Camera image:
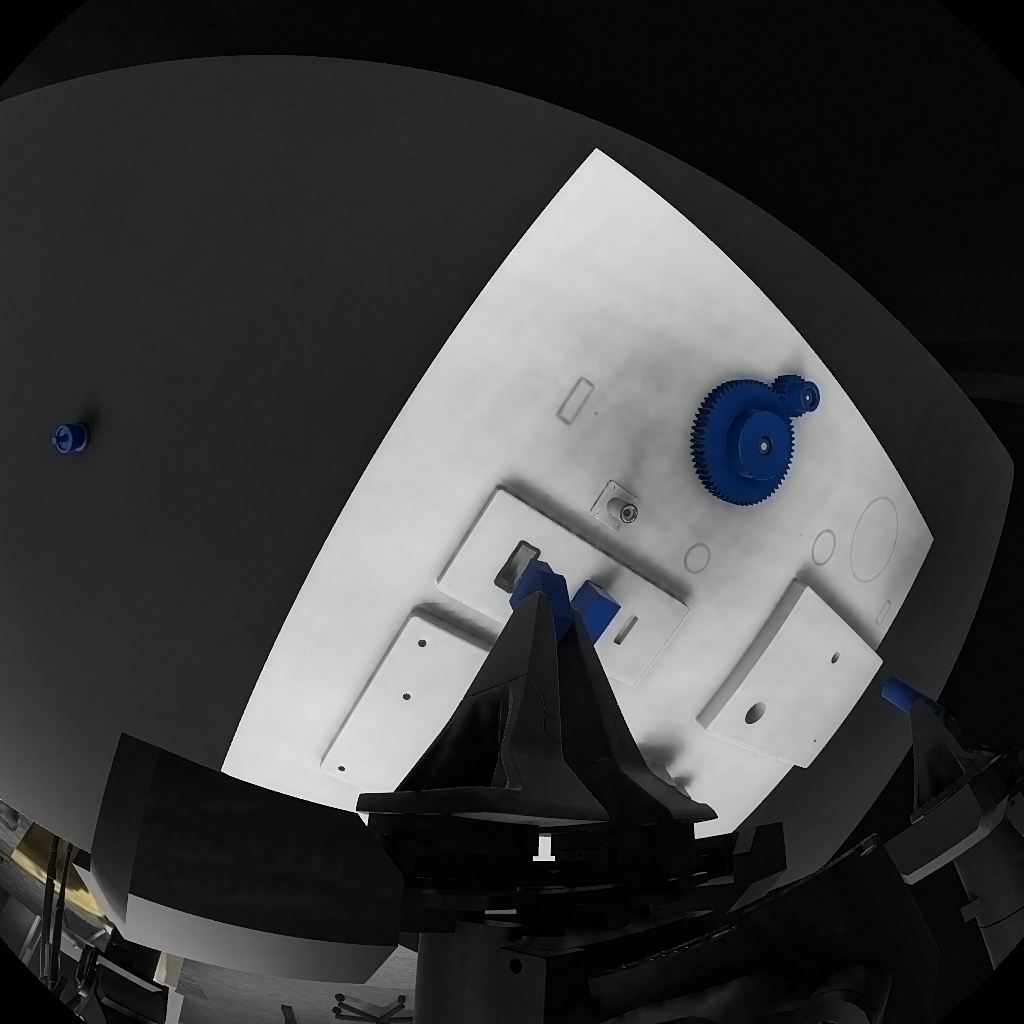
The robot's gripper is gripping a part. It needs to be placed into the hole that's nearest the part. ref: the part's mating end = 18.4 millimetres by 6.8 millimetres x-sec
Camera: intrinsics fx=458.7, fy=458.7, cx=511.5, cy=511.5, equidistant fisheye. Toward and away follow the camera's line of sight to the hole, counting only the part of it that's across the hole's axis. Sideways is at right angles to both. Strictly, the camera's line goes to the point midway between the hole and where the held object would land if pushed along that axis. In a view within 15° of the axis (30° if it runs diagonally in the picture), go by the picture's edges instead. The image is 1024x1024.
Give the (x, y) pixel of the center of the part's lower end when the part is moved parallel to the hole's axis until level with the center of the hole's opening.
[509, 552]
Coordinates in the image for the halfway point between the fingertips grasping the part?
[544, 604]
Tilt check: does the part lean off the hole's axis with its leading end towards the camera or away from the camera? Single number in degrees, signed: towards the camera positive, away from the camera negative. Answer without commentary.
13
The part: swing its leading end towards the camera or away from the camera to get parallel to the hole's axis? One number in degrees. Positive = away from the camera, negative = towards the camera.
13
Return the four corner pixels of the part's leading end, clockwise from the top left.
[531, 558], [547, 562], [525, 605], [508, 601]
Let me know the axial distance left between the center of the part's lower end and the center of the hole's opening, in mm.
35 mm
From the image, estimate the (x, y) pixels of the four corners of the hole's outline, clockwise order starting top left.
[522, 544], [537, 552], [512, 589], [497, 582]
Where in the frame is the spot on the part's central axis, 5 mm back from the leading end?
[532, 590]
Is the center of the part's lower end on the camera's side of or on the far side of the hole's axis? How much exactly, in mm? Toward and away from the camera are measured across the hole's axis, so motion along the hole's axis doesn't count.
Camera's side, 8 mm
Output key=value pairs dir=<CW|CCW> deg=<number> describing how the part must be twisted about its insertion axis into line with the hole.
dir=CW deg=11
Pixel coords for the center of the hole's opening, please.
[517, 567]
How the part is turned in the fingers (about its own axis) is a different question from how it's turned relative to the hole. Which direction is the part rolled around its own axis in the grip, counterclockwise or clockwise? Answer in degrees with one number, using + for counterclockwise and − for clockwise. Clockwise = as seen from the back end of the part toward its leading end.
13
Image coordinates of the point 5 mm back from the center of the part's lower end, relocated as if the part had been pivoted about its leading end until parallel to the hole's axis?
[531, 587]
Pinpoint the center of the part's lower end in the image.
[528, 582]
